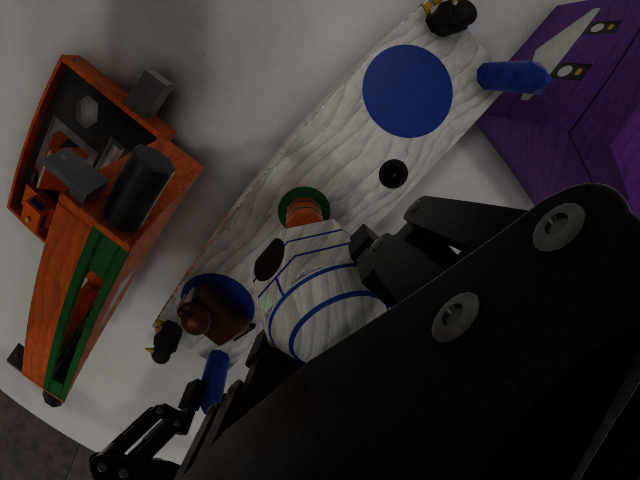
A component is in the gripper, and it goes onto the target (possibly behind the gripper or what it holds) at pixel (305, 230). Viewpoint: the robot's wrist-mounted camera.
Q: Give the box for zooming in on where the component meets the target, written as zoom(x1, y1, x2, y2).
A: zoom(220, 180, 390, 350)
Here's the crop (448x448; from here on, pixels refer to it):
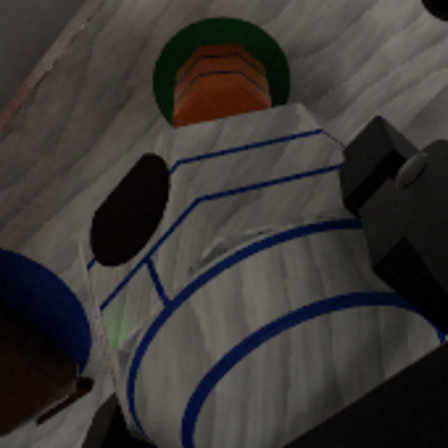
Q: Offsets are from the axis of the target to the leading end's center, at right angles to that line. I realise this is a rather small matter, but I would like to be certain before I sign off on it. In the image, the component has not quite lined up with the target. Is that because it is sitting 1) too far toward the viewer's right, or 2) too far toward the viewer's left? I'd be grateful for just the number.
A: 1
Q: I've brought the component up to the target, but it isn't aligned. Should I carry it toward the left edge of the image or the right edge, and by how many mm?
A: The left edge, 0.8 mm
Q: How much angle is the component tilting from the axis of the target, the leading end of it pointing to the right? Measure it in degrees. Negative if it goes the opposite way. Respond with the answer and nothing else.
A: -17
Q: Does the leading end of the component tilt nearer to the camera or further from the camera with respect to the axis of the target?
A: nearer
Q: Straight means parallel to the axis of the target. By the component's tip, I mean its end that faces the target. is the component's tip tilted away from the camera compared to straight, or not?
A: no
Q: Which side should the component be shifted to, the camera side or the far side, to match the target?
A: The camera side, 2.5 mm.
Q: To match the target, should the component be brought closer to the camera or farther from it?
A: Closer
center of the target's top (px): (224, 133)
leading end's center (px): (237, 244)
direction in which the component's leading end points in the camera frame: [-0.35, -0.55, 0.76]
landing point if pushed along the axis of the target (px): (230, 148)
